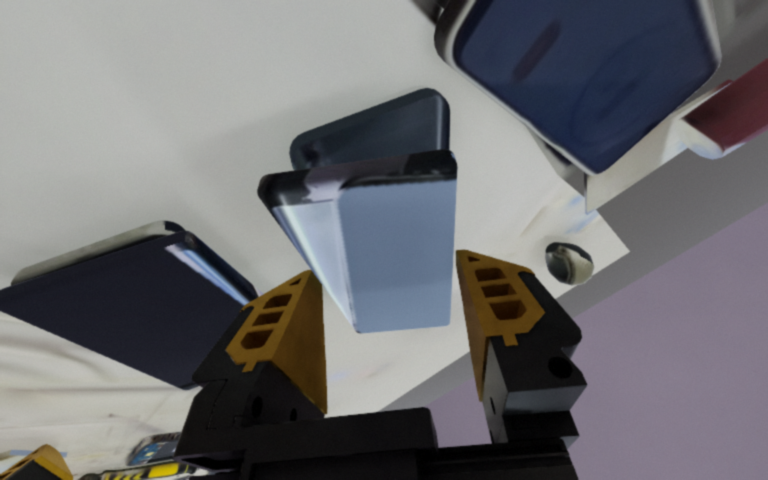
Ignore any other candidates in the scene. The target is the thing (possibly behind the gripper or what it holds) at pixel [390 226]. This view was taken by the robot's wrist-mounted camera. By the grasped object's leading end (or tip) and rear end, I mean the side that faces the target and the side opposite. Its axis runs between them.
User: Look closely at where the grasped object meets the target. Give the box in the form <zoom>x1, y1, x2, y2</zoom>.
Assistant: <zoom>130, 0, 560, 430</zoom>
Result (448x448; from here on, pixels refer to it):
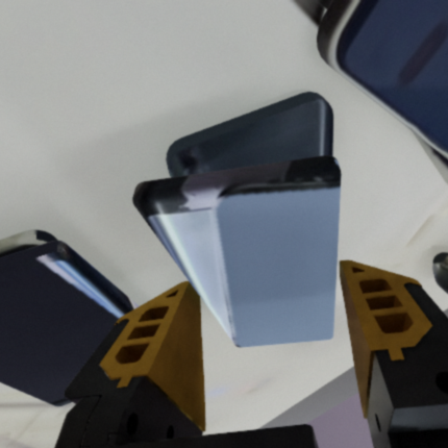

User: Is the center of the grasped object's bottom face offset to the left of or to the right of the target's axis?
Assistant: left

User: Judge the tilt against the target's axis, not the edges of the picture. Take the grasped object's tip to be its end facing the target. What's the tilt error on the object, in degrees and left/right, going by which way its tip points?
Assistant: 15° right

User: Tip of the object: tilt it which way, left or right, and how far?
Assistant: 15° to the left

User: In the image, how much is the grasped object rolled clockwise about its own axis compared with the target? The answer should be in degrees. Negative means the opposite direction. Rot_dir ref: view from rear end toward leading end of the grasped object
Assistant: 0

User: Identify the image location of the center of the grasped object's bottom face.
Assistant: (262,276)

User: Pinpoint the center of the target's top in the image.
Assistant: (271,236)

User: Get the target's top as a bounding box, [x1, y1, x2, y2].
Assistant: [157, 95, 336, 315]

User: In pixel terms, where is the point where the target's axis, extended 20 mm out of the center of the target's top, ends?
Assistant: (284,264)

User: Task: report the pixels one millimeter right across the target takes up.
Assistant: 1.9

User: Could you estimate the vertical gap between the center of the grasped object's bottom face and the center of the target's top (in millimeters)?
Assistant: 22.8 mm

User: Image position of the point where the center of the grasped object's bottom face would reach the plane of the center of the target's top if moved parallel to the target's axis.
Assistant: (249,243)

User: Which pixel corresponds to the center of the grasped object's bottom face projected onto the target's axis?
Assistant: (285,268)
